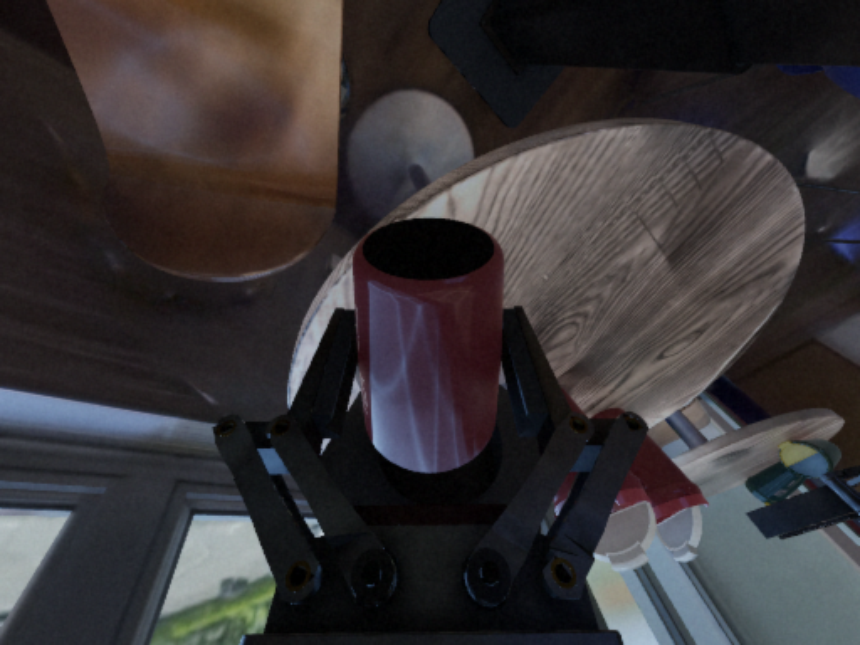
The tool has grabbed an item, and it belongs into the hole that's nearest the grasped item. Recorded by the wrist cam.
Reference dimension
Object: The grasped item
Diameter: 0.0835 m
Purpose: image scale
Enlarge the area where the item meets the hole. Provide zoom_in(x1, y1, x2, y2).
zoom_in(120, 165, 600, 645)
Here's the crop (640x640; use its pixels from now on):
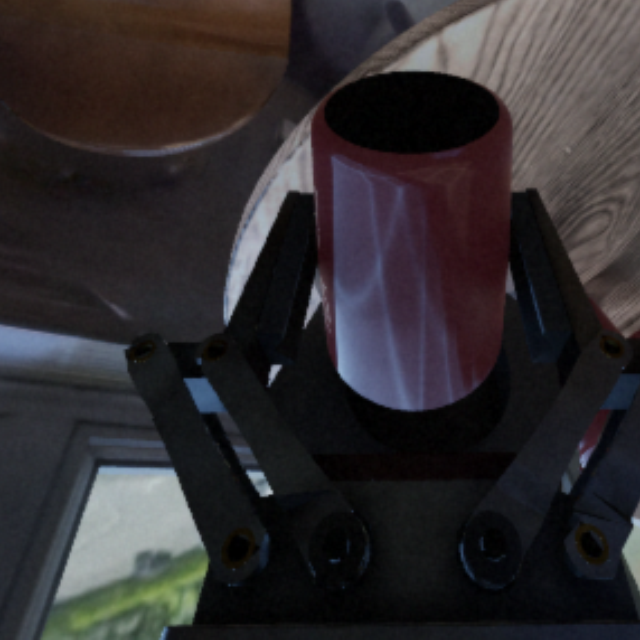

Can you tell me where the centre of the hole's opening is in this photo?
(426, 364)

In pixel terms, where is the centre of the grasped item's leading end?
(414, 321)

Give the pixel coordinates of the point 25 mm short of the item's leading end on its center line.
(413, 289)

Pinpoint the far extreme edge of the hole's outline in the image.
(432, 296)

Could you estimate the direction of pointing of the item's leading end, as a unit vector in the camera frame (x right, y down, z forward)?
[0.01, 0.75, 0.66]

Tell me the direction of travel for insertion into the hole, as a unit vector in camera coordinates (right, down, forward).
[-0.05, 0.75, 0.65]

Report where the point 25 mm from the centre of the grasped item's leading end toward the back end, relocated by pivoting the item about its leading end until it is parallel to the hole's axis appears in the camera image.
(416, 289)

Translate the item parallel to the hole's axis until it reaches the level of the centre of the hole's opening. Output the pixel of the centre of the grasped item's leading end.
(411, 350)

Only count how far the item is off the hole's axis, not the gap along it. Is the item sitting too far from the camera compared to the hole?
Yes

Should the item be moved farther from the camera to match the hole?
No

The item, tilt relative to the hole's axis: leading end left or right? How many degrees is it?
right, 3°

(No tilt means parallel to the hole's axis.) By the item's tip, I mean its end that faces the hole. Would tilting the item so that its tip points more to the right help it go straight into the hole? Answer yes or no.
no

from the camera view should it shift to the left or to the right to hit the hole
to the right

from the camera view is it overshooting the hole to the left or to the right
to the left
